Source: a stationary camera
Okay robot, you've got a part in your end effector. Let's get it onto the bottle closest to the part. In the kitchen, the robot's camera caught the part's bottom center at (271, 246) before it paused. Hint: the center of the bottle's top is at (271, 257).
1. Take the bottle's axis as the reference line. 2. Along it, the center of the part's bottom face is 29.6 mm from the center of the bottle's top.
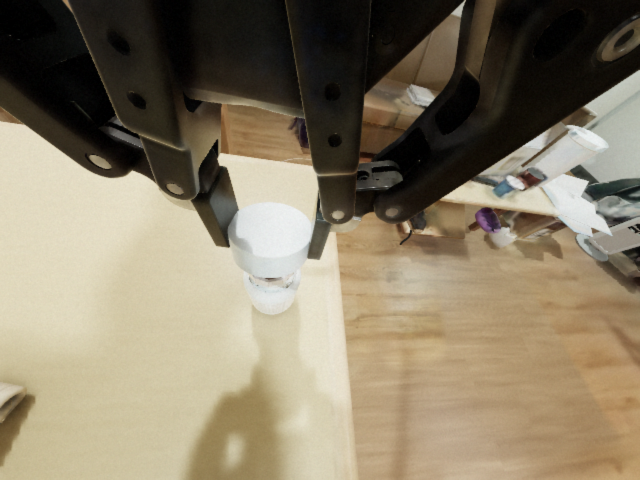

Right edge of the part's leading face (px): (308, 246)
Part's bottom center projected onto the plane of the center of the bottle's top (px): (272, 266)

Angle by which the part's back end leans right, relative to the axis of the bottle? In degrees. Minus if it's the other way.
2.3
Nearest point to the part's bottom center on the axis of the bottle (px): (270, 236)

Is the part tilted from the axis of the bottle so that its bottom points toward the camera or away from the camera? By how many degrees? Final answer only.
14.8° toward

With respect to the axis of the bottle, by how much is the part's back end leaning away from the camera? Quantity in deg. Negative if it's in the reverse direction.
14.8

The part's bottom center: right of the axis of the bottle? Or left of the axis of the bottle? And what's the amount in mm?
1 mm right

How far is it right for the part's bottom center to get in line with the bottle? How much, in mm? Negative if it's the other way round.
-1
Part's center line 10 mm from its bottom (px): (272, 234)
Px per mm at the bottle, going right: 1.4

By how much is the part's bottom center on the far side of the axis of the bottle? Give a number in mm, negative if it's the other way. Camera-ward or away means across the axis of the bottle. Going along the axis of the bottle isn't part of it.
-7

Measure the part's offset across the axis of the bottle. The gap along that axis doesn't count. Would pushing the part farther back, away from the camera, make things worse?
No
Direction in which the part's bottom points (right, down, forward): [-0.19, 0.70, 0.69]
